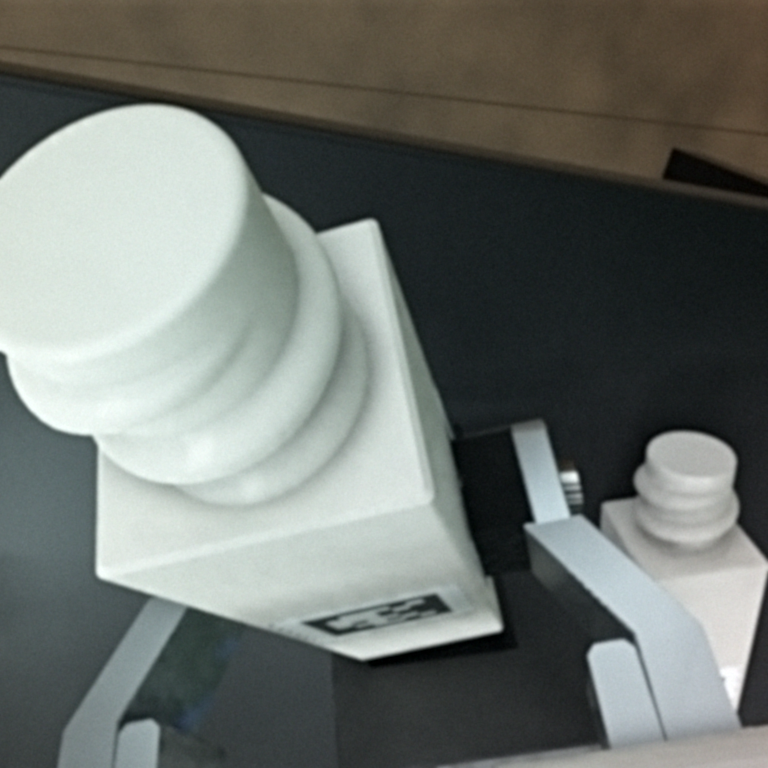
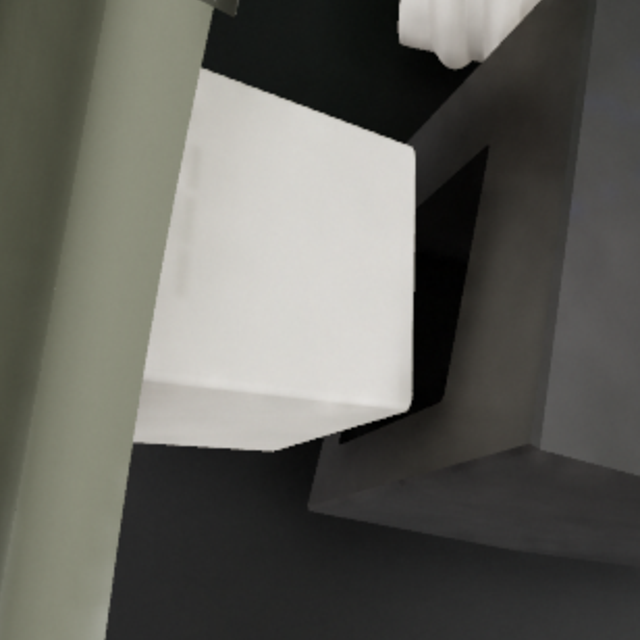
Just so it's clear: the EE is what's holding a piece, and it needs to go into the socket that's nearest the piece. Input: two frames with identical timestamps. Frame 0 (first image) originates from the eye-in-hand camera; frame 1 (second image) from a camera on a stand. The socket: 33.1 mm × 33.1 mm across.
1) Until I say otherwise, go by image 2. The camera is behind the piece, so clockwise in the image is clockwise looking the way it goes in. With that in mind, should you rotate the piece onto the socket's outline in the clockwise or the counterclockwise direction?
Rotate it in the clockwise direction.

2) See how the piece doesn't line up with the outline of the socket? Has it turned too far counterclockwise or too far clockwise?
counterclockwise

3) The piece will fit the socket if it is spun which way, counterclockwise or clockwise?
clockwise

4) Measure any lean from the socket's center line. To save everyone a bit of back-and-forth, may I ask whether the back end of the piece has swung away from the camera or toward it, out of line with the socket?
Toward

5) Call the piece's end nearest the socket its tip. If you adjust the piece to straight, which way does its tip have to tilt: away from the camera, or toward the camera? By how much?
Toward the camera, 14 degrees

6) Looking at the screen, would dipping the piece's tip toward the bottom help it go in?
Yes

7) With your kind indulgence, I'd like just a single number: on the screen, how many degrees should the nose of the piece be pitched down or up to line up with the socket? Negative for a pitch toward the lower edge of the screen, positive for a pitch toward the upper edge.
-5°

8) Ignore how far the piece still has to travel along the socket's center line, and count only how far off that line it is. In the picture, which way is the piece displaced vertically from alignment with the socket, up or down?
Down

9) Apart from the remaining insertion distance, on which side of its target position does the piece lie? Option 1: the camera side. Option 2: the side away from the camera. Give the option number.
1

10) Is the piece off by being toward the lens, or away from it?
Toward the lens, 0.8 mm.

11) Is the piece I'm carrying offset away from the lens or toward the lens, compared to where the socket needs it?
It's offset toward the lens.
